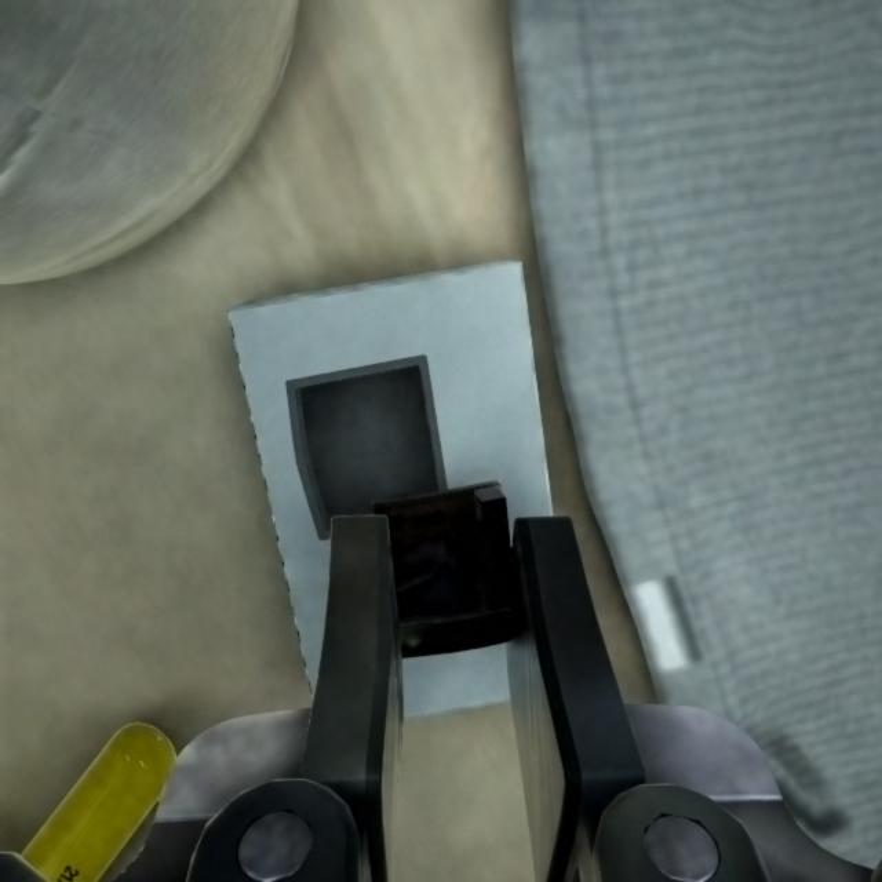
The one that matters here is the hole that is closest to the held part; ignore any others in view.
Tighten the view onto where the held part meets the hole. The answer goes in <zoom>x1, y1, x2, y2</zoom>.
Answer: <zoom>200, 210, 710, 720</zoom>
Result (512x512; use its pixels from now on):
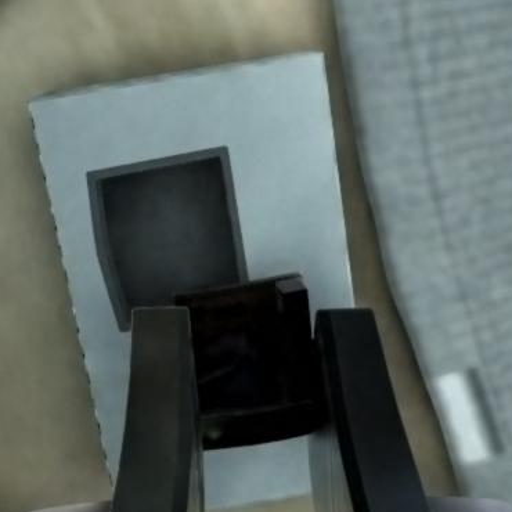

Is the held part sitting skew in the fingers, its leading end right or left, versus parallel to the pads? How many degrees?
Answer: Left, 4°

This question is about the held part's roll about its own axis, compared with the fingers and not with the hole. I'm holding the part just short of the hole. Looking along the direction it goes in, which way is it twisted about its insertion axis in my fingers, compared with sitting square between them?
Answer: Counterclockwise

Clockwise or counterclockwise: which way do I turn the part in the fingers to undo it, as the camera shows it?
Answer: clockwise

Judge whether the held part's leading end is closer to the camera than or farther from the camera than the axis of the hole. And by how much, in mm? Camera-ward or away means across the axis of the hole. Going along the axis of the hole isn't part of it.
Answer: Farther, 13.2 mm

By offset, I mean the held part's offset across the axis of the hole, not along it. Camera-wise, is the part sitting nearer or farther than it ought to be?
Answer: farther

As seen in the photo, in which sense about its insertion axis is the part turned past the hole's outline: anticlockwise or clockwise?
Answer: clockwise

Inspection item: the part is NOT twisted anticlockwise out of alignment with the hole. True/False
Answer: True

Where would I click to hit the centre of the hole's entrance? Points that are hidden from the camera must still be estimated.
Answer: [169, 242]

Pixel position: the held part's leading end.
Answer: [243, 354]

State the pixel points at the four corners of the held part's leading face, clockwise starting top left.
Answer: [167, 289], [300, 270], [315, 415], [189, 435]

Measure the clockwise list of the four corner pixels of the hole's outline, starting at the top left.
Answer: [89, 177], [221, 156], [244, 303], [119, 324]

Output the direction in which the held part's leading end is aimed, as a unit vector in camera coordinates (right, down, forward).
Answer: [-0.10, -0.23, 0.97]

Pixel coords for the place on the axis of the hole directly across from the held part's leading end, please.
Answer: [167, 266]

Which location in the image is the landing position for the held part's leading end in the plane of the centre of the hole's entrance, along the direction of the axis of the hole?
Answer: [236, 321]
